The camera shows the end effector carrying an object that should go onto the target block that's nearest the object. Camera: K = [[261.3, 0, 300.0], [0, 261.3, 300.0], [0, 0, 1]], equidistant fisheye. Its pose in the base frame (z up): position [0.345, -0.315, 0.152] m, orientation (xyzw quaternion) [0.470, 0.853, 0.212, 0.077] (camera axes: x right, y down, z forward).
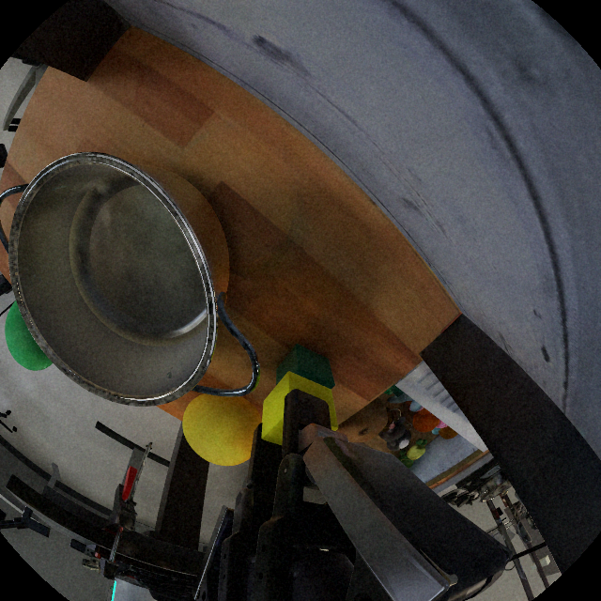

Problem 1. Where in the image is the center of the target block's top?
(305, 391)
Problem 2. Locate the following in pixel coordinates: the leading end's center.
(297, 395)
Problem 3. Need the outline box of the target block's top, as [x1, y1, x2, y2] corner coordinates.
[275, 369, 336, 410]
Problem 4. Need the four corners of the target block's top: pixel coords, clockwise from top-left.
(299, 369), (336, 385), (311, 410), (275, 397)
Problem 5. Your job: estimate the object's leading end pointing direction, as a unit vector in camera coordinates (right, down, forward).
[-0.04, -0.43, 0.90]
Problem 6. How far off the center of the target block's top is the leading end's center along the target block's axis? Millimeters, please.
16.0 mm
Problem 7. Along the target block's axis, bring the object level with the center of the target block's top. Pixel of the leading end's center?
(295, 377)
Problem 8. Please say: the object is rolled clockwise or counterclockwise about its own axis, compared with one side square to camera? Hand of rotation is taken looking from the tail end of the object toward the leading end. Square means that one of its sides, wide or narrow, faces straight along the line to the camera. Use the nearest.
Clockwise
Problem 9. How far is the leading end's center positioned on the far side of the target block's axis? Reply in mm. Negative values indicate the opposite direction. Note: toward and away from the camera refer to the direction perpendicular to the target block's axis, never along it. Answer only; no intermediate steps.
-14.3
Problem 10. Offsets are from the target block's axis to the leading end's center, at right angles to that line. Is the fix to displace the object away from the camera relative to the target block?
Yes
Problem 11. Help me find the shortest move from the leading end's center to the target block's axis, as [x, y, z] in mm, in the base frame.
[8.0, 13.1, 0.0]
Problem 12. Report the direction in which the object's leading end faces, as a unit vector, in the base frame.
[-0.01, 0.02, -1.00]
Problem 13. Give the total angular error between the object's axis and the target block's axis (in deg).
2°
